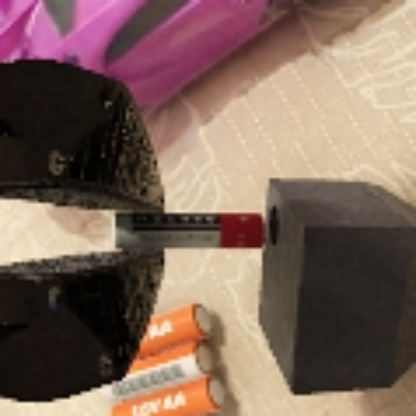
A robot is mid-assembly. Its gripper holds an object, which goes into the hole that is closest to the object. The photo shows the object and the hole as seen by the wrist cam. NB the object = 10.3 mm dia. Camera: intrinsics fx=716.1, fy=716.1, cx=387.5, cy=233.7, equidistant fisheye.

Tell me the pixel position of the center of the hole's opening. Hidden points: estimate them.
(273, 225)
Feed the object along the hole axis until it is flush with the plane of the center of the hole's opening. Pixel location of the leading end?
(277, 230)
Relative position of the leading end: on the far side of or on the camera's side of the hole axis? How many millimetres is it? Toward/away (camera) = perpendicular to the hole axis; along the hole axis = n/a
Can't tell exactly from this view: somewhere between 18 mm to the camera's side and 1 mm to the far side. I'd look again from closer, or from another side.
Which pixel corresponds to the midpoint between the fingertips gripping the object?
(151, 231)
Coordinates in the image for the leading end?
(265, 231)
